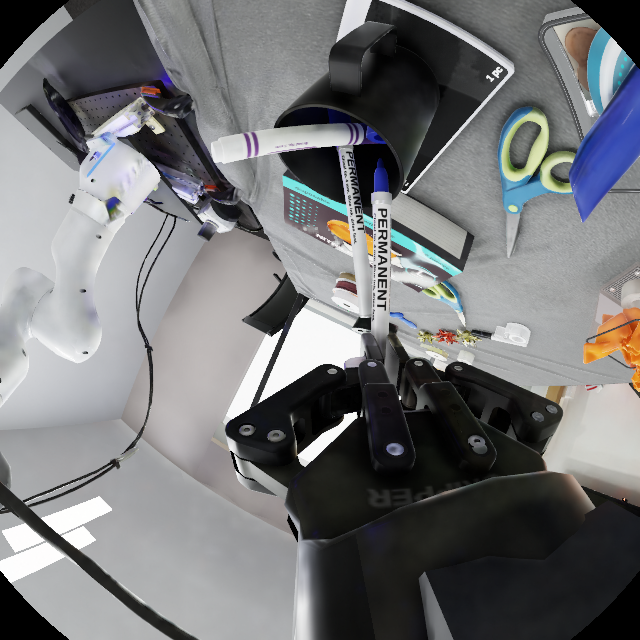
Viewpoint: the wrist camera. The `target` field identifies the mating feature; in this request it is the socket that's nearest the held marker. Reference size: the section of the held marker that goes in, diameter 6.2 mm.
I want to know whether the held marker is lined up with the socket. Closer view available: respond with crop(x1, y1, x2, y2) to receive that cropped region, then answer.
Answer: crop(330, 80, 430, 180)
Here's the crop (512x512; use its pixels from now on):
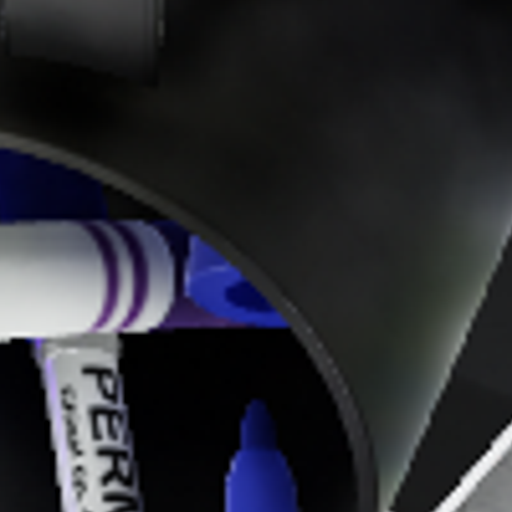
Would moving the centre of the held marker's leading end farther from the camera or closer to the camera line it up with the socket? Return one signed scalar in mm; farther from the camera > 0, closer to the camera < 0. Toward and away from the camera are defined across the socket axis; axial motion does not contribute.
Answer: 2
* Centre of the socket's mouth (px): (265, 297)
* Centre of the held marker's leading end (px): (256, 401)
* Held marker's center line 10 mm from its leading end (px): (259, 479)
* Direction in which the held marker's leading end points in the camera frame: [0.00, -0.98, -0.19]
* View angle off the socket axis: 66°
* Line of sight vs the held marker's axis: 68°
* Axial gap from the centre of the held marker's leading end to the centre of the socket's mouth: 15 mm
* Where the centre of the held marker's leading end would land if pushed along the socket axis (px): (263, 289)
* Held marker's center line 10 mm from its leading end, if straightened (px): (251, 480)
